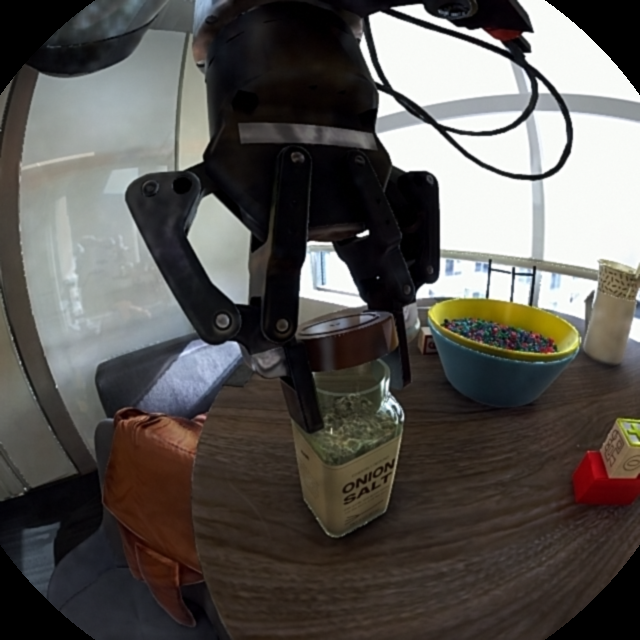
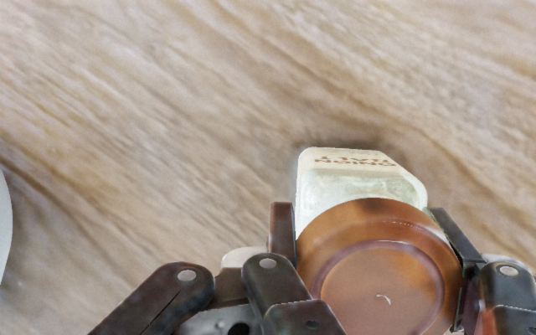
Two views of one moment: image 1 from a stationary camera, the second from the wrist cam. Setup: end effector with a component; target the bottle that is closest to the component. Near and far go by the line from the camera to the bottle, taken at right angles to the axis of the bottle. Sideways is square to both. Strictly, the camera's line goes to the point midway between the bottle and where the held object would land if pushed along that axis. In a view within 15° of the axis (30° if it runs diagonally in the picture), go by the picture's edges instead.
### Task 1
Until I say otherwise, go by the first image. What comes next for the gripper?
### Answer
Swing the component's tail end 11 degrees right and 10 degrees toward the camera, pivoting on its leading end. Then guide it straight on.
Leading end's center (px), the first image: (344, 352)
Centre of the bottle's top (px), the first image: (345, 370)
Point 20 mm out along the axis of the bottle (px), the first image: (344, 326)
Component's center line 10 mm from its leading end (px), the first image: (339, 328)
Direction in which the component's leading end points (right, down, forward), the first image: [0.22, 0.97, 0.12]
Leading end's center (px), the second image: (369, 270)
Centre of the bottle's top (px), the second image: (366, 258)
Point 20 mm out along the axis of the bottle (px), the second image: (375, 282)
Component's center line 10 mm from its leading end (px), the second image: (375, 291)
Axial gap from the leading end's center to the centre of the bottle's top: 9 mm
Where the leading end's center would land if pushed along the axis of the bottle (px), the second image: (365, 260)
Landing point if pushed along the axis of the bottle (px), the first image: (344, 369)
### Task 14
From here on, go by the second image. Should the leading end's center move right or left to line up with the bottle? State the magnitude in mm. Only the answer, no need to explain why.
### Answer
0 mm
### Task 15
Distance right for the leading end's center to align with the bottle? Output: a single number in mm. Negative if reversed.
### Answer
0
